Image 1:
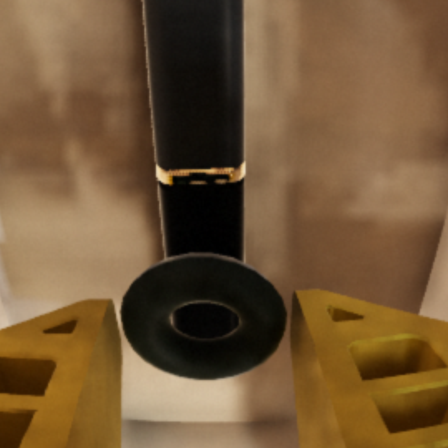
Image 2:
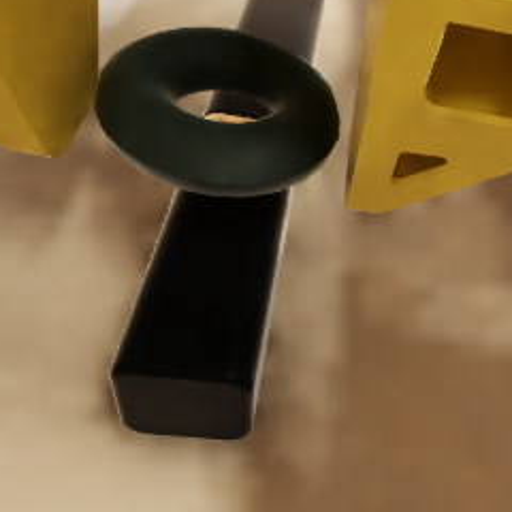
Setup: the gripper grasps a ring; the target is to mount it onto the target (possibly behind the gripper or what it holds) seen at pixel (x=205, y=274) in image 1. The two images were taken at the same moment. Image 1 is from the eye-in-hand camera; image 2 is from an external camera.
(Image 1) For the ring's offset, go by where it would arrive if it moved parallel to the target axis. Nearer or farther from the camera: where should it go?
farther
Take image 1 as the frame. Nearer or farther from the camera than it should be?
nearer
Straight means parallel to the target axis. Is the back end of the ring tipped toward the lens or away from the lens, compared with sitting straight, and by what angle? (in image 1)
Toward the lens, 2°
